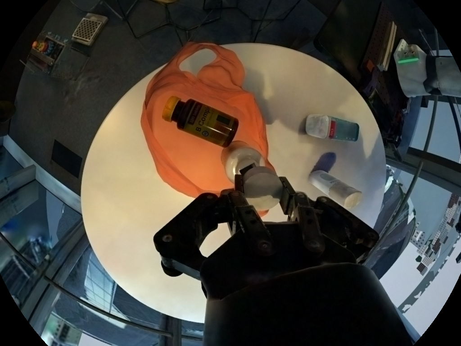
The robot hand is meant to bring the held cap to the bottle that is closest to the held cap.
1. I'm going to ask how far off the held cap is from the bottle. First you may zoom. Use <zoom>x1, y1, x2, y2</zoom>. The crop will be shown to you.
<zoom>210, 120, 310, 220</zoom>
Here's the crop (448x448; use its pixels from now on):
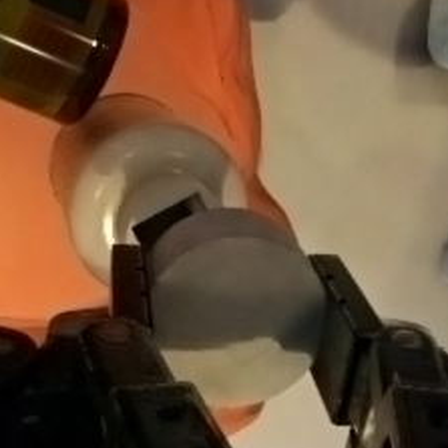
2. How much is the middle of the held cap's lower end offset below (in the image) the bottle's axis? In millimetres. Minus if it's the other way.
-3.9
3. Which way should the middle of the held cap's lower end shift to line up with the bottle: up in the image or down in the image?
Down
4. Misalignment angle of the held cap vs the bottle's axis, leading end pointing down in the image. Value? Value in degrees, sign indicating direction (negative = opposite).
-3
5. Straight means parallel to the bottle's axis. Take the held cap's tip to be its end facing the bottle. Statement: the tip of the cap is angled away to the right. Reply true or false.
true
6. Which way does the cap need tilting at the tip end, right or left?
Left
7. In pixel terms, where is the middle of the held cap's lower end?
(223, 287)
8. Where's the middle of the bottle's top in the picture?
(180, 241)
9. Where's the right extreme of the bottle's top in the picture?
(234, 238)
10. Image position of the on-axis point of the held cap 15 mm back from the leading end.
(233, 319)
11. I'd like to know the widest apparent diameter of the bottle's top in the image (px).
112 px
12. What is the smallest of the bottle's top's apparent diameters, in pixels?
102 px
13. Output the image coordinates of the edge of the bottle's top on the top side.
(182, 186)
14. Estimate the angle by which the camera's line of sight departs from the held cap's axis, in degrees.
27°
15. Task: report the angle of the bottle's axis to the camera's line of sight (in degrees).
24°
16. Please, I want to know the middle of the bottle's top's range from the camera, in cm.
21.5 cm
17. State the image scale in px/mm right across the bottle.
3.5
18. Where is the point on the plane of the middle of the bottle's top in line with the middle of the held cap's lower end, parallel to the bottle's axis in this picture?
(176, 228)
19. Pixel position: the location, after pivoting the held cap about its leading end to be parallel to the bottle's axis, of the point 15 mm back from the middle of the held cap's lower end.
(245, 315)
